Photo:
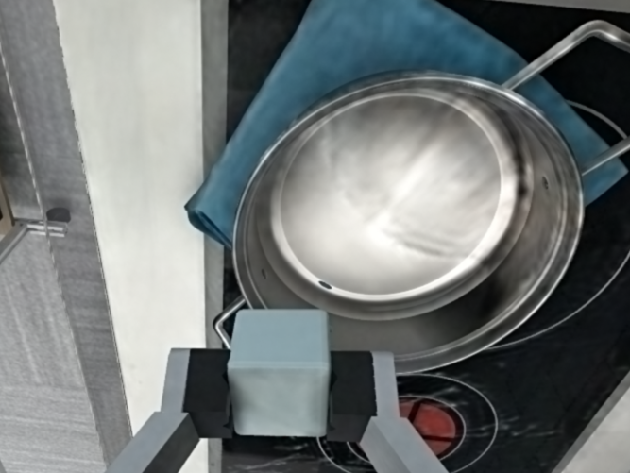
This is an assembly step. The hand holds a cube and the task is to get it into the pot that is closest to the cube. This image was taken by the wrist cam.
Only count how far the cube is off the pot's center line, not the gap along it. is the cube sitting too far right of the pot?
no
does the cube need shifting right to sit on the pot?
yes
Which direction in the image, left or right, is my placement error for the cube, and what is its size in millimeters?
Left, 34 mm
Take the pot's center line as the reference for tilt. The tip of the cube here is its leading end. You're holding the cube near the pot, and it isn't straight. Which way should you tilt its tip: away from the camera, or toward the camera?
toward
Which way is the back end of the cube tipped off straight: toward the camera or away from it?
The back end is tipped toward the camera.
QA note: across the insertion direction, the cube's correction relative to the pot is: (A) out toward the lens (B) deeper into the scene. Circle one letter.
A
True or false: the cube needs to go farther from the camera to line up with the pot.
False
